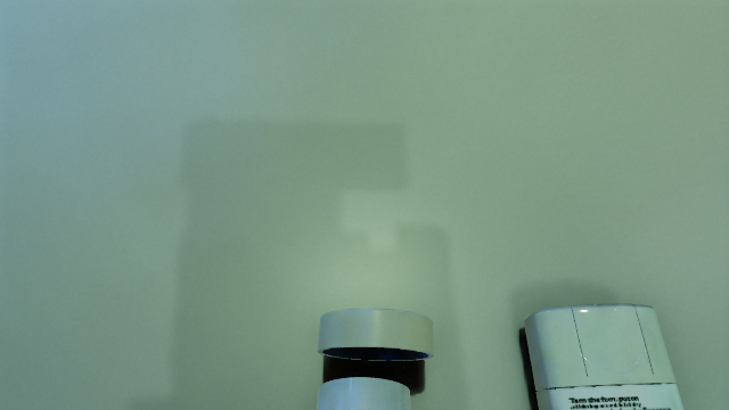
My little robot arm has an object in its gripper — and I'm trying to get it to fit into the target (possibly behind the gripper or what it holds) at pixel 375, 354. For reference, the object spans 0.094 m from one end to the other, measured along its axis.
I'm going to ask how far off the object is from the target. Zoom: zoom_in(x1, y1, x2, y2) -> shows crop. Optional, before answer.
zoom_in(230, 160, 480, 410)
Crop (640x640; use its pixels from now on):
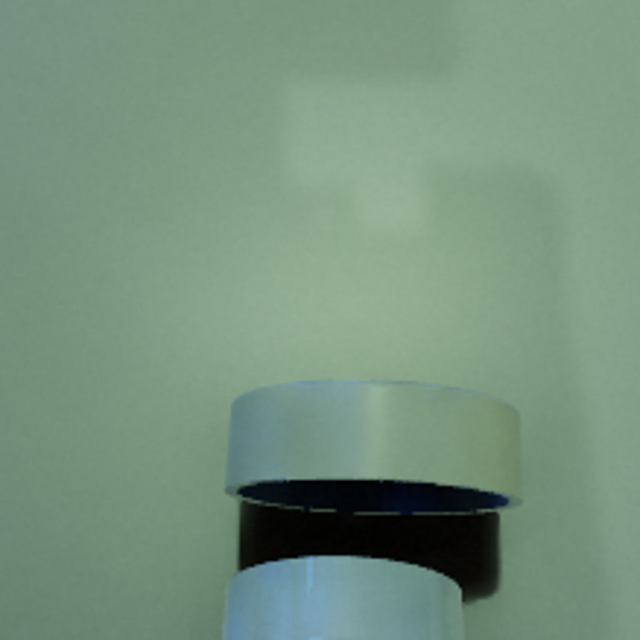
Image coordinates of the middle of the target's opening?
(372, 498)
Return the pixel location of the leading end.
(343, 593)
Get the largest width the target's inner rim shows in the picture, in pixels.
272 px
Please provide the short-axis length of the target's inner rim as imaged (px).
32 px
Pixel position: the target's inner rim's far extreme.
(371, 512)
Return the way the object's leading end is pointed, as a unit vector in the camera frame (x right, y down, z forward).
[0.02, -0.79, 0.61]
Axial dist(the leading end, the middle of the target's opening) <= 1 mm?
no
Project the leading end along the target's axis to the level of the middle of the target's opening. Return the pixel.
(347, 501)
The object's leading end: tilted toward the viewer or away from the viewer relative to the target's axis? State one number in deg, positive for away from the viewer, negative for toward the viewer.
13
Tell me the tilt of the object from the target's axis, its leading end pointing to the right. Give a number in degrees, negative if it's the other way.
-1
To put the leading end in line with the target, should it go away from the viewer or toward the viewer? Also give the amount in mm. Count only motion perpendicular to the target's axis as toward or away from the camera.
Unclear from this view: somewhere between 7.0 mm toward and 7.0 mm away. I'd look again from closer, or from another side.
